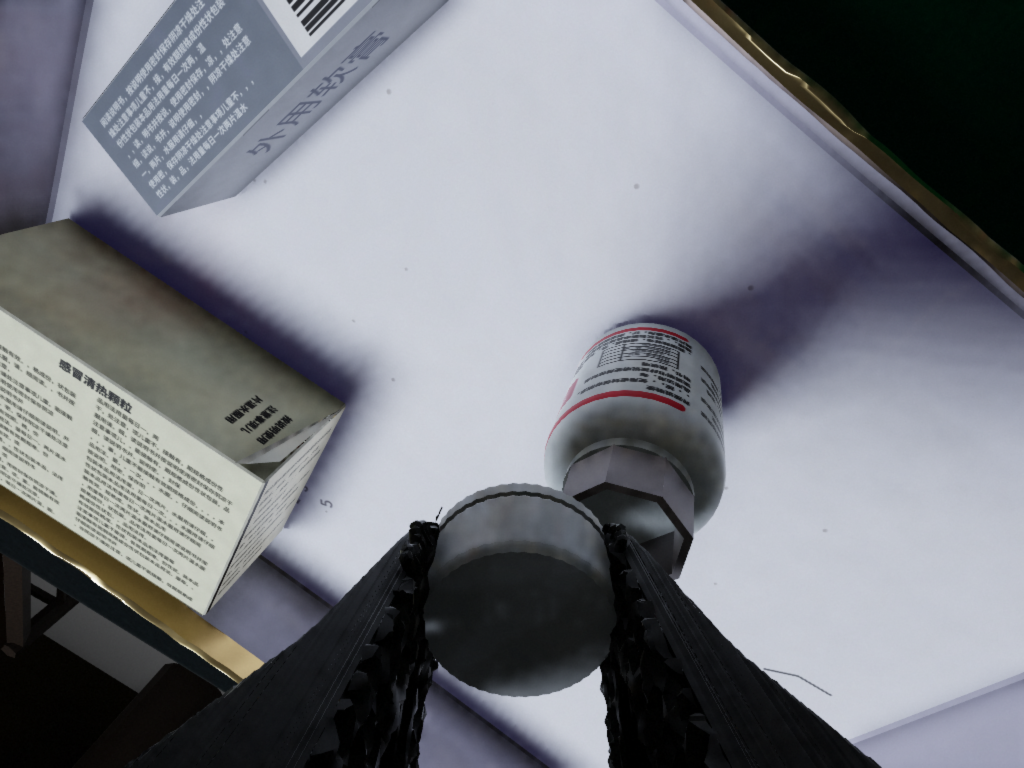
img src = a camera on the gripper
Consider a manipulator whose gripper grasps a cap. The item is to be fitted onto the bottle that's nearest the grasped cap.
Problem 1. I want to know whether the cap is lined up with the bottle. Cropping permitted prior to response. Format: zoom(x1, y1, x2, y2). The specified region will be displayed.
zoom(280, 258, 790, 768)
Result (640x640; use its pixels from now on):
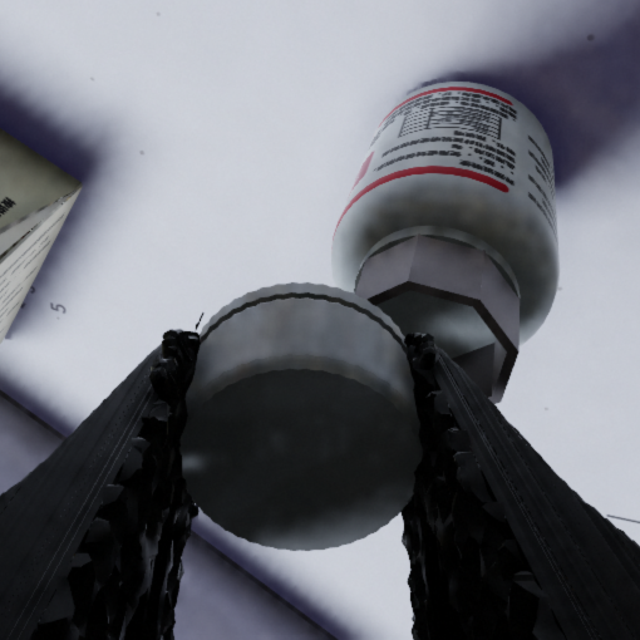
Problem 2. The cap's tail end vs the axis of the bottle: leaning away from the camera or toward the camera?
toward
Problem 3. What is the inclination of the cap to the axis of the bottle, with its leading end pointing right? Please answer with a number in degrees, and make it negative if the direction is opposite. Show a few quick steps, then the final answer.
Leading end at (301, 376)
10 mm back along its center line: (300, 431)
If it were straight, that would be at (280, 434)
The difference has a component of 18.9 px right
At about 8.33 px/mm, that's 18.9 / 8.33 = 2.3 mm
Its tail end leans asin(2.3 / 10) = 13° that way, so its leading end points left
=> -13
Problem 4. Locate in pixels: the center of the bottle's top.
(425, 354)
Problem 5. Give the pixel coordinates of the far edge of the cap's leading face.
(285, 460)
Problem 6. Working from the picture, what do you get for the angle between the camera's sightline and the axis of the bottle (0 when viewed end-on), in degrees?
42
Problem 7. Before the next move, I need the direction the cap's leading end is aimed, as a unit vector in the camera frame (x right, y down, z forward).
[0.03, -0.40, 0.92]
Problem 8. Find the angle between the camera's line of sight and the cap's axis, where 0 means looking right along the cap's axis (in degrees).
40
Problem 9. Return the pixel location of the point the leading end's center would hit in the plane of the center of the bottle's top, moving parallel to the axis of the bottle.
(317, 333)
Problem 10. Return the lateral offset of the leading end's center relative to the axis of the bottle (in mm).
15.4
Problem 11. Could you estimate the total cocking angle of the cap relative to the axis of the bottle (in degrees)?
15
